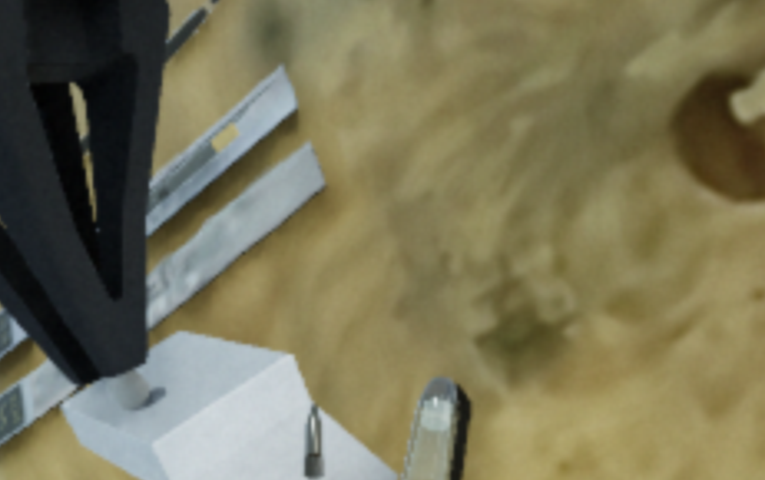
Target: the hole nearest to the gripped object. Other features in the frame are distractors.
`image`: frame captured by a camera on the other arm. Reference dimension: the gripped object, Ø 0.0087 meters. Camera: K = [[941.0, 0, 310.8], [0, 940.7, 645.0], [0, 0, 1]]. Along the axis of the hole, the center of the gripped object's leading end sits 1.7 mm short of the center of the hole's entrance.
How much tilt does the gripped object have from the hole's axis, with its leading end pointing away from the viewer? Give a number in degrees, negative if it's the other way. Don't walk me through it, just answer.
+12
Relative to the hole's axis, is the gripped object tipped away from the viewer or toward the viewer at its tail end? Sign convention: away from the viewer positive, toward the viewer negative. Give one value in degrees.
-12
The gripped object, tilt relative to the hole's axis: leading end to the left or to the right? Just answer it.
right
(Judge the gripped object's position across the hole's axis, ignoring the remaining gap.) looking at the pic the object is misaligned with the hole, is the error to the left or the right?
to the left
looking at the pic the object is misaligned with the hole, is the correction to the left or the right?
to the right
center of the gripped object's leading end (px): [135, 396]
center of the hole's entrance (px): [146, 399]
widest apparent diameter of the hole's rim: 44 px
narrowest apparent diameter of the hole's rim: 15 px
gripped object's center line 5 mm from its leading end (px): [123, 381]
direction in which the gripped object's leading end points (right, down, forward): [0.43, 0.52, 0.74]
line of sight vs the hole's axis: 71 degrees
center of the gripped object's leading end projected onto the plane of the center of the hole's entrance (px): [138, 402]
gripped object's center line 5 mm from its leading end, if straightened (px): [125, 377]
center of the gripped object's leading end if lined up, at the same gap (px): [143, 393]
